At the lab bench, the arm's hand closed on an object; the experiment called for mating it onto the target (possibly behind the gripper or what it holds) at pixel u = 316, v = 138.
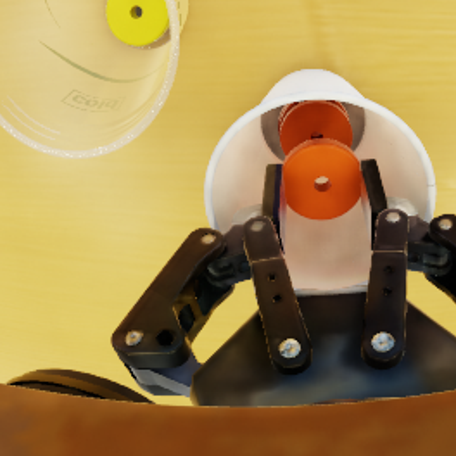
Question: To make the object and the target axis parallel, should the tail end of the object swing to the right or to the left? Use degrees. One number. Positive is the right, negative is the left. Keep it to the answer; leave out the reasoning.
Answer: -1
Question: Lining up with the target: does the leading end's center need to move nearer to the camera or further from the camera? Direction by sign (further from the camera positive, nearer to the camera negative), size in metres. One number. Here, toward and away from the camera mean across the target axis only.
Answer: -0.0069
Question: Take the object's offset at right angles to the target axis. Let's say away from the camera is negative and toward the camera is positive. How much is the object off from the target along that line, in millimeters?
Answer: -6.9 mm
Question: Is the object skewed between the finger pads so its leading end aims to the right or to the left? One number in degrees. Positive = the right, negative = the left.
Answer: -2
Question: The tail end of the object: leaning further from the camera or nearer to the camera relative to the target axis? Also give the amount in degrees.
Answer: 0 degrees
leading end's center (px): (321, 176)
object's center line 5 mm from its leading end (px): (321, 180)
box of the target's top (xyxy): [281, 104, 352, 172]
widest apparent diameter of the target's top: 73 px
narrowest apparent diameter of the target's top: 68 px
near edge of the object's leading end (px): (316, 137)
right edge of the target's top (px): (352, 135)
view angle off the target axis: 20 degrees
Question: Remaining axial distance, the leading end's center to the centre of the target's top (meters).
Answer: Can't tell exactly at this size: probably 0.0260 to 0.0510 m. A closer look would settle it.
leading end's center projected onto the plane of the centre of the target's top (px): (318, 151)
